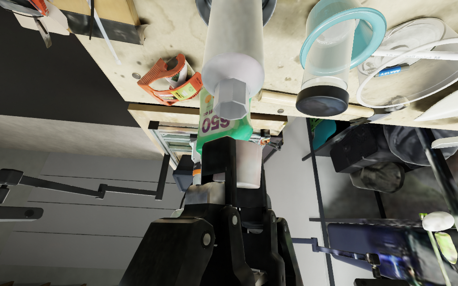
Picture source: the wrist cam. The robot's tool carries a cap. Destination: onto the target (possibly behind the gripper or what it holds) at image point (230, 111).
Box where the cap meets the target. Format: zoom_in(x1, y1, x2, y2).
zoom_in(180, 80, 280, 180)
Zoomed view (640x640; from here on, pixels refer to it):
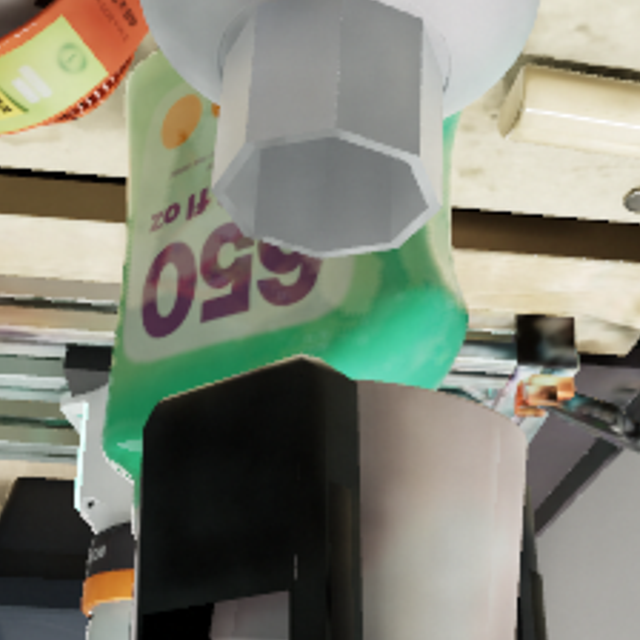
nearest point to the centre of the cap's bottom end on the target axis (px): [314, 427]
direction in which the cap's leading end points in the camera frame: [0.12, -0.94, 0.31]
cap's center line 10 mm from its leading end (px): [363, 520]
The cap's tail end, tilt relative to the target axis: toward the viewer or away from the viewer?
away
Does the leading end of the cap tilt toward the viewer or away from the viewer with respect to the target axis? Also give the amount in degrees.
toward, 5°
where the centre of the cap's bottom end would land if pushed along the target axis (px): [380, 200]
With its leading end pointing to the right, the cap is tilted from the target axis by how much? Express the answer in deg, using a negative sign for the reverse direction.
4
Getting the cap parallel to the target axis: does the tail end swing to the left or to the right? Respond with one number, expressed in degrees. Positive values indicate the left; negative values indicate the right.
-4
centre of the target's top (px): [326, 200]
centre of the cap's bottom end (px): [373, 429]
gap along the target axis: 28.9 mm
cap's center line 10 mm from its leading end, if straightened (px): [370, 519]
